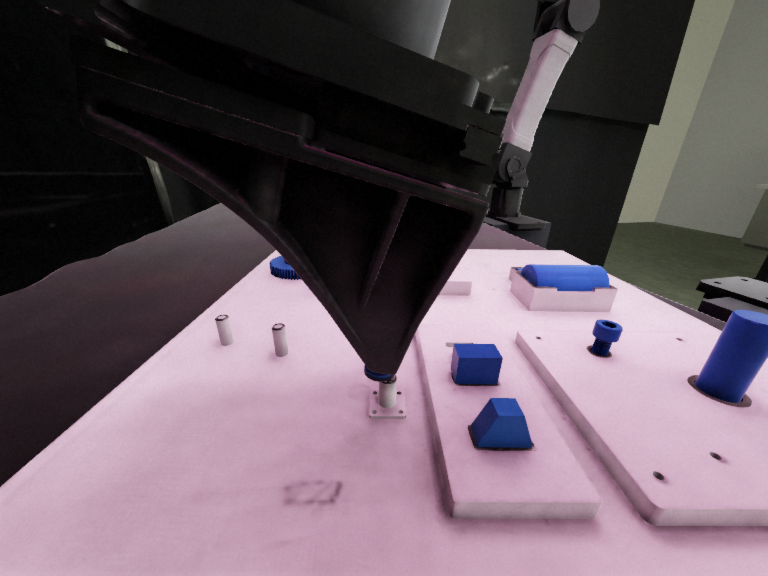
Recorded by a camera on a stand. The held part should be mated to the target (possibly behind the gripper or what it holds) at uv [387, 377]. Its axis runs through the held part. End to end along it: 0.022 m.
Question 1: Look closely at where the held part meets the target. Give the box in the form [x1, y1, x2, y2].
[340, 320, 440, 420]
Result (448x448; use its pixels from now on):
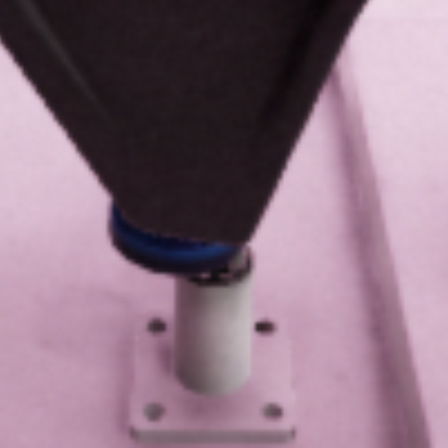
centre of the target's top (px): (214, 255)
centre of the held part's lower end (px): (177, 232)
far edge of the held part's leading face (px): (179, 190)
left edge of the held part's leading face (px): (107, 229)
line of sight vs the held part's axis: 52 deg
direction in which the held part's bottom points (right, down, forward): [-0.05, 0.92, 0.38]
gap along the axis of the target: 3.5 mm
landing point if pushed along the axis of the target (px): (177, 260)

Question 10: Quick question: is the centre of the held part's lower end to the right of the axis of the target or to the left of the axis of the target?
left

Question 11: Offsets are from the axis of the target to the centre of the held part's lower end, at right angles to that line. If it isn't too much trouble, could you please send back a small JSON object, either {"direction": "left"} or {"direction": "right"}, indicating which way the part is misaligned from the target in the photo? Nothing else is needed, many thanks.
{"direction": "left"}

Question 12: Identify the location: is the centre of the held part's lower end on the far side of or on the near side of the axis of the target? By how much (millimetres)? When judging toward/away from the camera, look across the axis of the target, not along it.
0.8 mm to the near side

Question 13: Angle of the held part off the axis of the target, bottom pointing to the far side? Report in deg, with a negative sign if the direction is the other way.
-1

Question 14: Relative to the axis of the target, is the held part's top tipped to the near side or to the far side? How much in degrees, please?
1 deg to the far side
